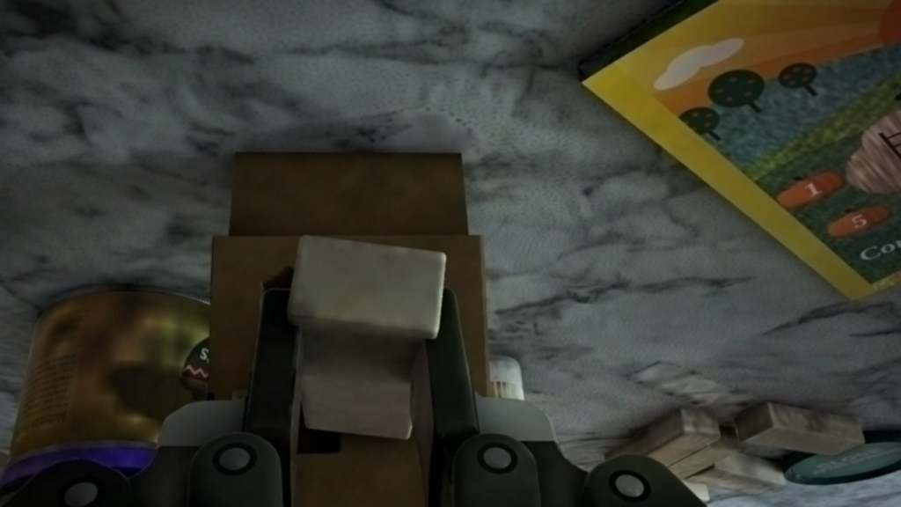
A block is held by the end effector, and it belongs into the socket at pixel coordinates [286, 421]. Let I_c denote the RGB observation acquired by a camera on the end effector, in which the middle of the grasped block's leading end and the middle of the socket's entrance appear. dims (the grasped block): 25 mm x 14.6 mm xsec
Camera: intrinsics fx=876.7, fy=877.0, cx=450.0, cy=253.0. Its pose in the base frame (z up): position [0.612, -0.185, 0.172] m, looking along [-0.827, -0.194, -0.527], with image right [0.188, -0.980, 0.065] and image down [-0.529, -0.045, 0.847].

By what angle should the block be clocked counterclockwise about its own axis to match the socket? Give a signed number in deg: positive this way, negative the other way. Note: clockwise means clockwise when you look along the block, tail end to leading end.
8
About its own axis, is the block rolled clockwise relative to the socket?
Yes
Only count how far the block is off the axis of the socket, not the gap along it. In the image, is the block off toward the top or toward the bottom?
Top
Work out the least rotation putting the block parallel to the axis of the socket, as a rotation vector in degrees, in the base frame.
[1, -11, 1]
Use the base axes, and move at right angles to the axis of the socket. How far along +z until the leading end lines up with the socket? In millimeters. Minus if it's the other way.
3
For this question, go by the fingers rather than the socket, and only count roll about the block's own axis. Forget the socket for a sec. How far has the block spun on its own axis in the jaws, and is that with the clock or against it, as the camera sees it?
7 degrees with the clock
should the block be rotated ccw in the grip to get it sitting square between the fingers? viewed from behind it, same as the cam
yes
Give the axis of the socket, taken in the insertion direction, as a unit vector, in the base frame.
[-0.95, -0.09, -0.31]
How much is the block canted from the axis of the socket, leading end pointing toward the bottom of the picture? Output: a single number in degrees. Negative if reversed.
11
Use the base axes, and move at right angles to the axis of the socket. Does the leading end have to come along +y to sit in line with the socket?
Yes
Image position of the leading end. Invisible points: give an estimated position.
x=361, y=405
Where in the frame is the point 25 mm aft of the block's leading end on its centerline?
x=363, y=373
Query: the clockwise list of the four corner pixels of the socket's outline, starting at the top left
x=232, y=390, x=340, y=387, x=340, y=452, x=230, y=456
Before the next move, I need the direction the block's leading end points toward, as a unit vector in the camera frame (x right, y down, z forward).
[-0.11, 0.43, 0.90]
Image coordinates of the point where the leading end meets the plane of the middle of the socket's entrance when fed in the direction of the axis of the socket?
x=361, y=406
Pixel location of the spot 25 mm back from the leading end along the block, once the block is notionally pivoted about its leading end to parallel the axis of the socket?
x=361, y=396
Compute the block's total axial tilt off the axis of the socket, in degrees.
11 degrees
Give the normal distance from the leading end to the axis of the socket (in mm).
18 mm
